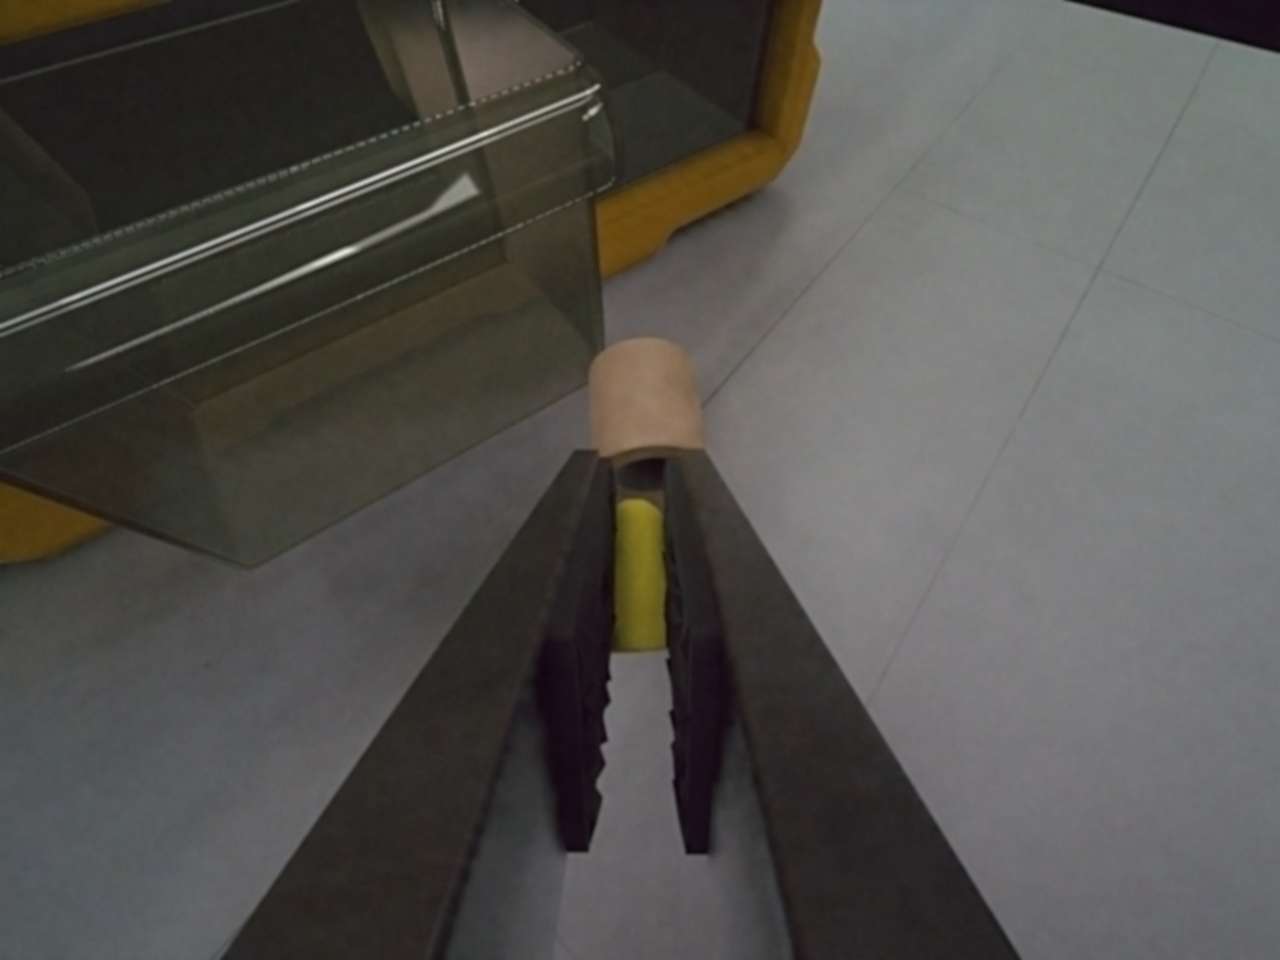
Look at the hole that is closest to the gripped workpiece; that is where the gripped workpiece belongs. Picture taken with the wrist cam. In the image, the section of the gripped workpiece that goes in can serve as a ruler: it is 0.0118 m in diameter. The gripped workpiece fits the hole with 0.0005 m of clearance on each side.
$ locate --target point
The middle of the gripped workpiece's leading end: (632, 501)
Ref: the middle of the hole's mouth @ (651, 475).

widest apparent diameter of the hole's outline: 69 px
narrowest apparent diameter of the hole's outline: 33 px
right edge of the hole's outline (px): (686, 472)
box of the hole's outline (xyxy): [616, 457, 685, 490]
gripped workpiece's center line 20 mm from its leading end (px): (641, 623)
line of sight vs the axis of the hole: 62 deg
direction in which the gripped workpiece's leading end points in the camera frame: [-0.08, -0.93, 0.35]
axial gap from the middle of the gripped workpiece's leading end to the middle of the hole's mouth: 0.0064 m
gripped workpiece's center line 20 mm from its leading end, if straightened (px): (640, 621)
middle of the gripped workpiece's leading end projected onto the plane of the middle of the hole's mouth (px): (629, 468)
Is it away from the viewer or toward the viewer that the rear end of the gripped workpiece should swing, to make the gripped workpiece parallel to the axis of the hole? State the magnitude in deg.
toward, 7 deg
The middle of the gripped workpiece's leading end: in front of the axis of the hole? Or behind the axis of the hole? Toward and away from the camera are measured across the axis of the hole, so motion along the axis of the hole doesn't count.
in front
